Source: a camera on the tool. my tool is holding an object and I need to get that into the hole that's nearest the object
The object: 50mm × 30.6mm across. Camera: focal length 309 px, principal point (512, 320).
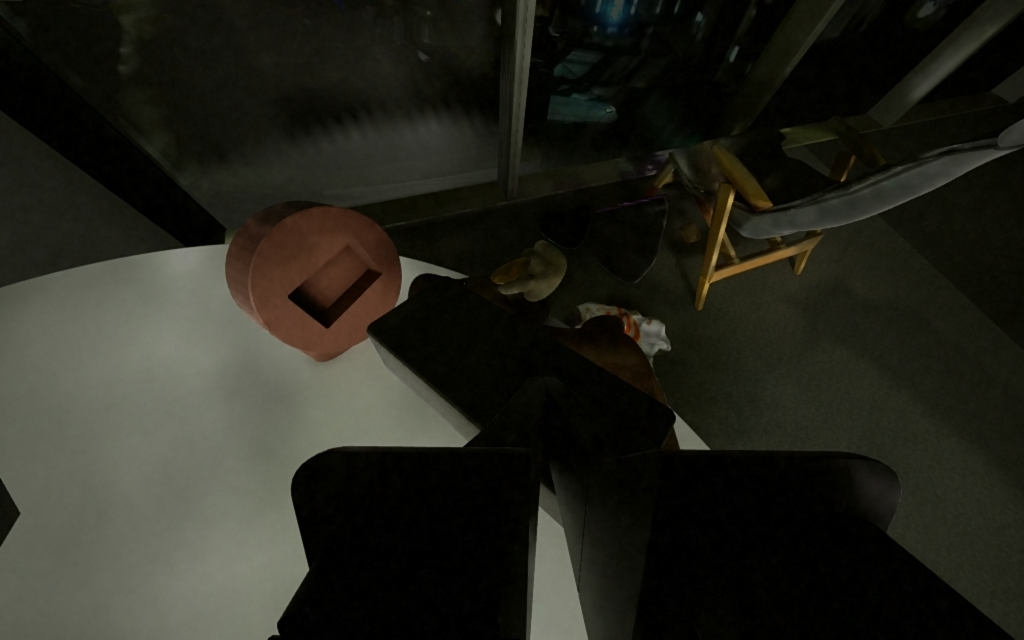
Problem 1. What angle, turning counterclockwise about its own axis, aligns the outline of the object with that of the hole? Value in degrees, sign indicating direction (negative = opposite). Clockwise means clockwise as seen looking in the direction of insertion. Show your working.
Across its leading end, its midline runs from (375, 346) to (447, 295)
Matched to the hole, that would run from (379, 352) to (445, 288)
So it's rolled about 12° clockwise
Answer: 12
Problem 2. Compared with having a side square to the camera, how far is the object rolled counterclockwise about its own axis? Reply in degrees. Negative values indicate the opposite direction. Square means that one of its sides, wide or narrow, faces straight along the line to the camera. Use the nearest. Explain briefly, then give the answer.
Across its leading end, its midline runs from (375, 346) to (447, 295)
Square to the camera, that would run from (384, 355) to (442, 284)
So it's rolled about 23° clockwise
Answer: -23
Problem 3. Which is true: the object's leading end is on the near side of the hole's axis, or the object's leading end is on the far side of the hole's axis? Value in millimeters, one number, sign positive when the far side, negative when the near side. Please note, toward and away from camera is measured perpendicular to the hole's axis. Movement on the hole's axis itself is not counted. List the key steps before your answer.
Leading end at (414, 318), hole at (340, 283)
Gap along the axis ≈ 65.3 mm
Pushed straight in, it lands at (346, 289)
Its miss has a component of 8.1 px to the far side
Scale that way ≈ 1.55 px/mm
Offset = 8.1 / 1.55 = 5.2 mm
Answer: 5.2
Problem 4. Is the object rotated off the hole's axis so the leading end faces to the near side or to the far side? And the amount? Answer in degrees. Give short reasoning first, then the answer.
If it were straight, the object would be seen about 43° from end-on
It's seen about 49° from end-on
Its rear end leans 49 - 43 = 6° to the far side, so its leading end points to the near side
Answer: near side, 6°
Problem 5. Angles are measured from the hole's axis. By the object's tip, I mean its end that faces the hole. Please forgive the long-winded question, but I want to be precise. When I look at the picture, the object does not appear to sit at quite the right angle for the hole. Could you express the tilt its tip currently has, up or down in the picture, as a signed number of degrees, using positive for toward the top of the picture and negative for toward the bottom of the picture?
+10°
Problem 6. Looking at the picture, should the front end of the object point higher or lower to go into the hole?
lower
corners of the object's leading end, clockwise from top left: (364, 325), (443, 273), (452, 313), (385, 364)
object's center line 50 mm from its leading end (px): (483, 369)
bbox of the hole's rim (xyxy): [286, 237, 383, 329]
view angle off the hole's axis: 31°
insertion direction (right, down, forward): [-0.82, -0.29, 0.50]
